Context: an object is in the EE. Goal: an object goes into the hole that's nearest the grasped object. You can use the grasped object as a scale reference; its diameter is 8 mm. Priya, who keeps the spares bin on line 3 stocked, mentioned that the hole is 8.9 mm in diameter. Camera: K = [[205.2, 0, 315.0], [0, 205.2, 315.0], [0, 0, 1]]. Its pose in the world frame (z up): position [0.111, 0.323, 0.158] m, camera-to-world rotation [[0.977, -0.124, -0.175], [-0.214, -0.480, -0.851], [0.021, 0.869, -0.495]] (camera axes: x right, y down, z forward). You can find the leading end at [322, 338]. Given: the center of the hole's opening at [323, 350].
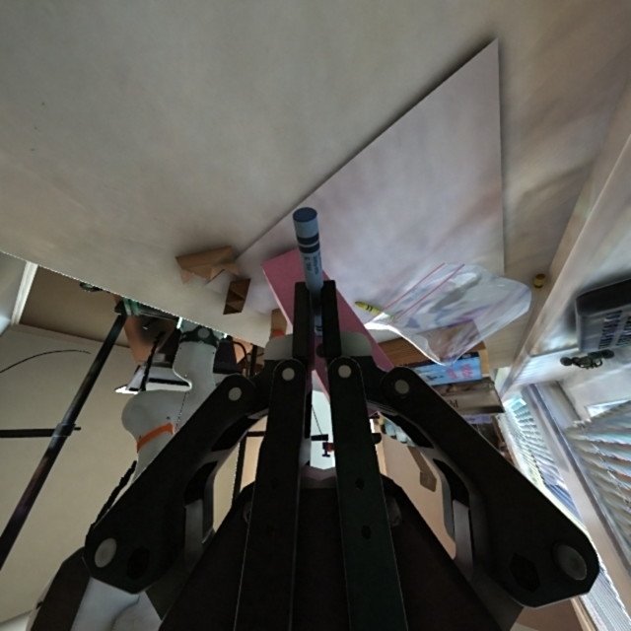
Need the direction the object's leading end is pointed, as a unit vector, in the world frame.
[-0.12, -0.99, 0.05]
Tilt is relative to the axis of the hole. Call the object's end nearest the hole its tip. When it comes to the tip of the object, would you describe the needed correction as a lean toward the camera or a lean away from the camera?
Away
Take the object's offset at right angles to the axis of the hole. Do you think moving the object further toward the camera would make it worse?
No
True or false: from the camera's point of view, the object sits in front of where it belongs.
False
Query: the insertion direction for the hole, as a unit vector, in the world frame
[-0.14, -0.99, 0.00]
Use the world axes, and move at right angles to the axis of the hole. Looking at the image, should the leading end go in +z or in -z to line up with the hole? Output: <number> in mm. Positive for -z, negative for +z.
-7.2
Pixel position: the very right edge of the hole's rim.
[329, 349]
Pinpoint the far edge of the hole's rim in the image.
[322, 344]
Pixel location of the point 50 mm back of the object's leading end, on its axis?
[316, 294]
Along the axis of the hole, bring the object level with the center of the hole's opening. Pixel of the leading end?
[322, 340]
